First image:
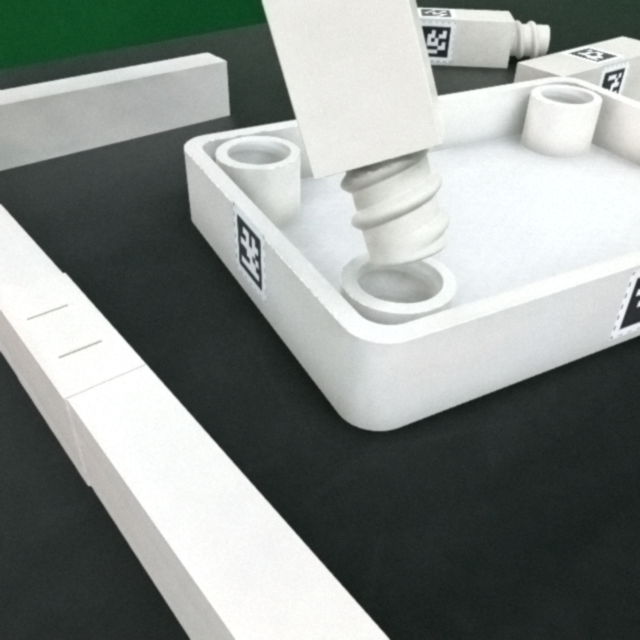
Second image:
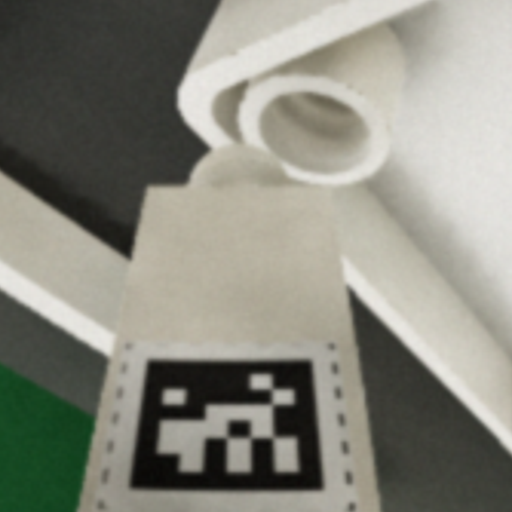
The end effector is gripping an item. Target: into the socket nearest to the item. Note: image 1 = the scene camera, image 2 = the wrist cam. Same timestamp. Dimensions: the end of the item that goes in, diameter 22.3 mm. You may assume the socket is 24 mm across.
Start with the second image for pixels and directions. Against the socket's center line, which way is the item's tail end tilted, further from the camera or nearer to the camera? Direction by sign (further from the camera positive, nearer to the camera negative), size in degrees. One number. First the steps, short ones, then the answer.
If it were straight, the item would be seen about 53° from end-on
It's seen about 30° from end-on
Its tail end leans 53 - 30 = 23° nearer to the camera, so its leading end points further from the camera
Answer: -23
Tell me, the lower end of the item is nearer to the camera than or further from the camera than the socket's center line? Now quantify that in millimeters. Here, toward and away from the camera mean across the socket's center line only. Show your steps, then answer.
The second image: leading end at (239, 185), socket at (314, 135)
The first image: leading end at (409, 254), socket at (399, 278)
Let g be the gap along the axis, d the offset away from the second image's camera, and s the offset to the right in the second image
s ≈ -11.2 mm
In the second image it looks 14.0 mm out along the axis: 0.74 g + 0.67 d + 0.03 s = 14.0
In the first image it looks 1.9 mm across the axis (right is positive): 0.97 d + 0.24 s = 1.9
Solving: g = 15.1 mm, d = 4.7 mm
Answer: 4.7 mm further
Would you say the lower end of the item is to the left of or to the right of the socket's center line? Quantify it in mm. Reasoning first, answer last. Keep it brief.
Leading end at (239, 185), socket at (314, 135)
Gap along the axis ≈ 15.2 mm
Pushed straight in, it lands at (259, 132)
Its miss has a component of 53.0 px to the left
Scale that way ≈ 4.71 px/mm
Offset = 53.0 / 4.71 = 11.3 mm
Answer: 11.3 mm left
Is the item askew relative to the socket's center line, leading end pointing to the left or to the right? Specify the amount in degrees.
10 deg left
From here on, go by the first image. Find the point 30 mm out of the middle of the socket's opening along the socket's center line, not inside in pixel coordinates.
(410, 180)
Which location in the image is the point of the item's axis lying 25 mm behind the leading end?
(384, 158)
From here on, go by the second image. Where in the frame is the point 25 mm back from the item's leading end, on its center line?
(238, 257)
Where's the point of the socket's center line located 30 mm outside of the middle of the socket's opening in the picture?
(279, 249)
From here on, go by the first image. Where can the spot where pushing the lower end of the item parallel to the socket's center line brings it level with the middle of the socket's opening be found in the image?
(404, 303)
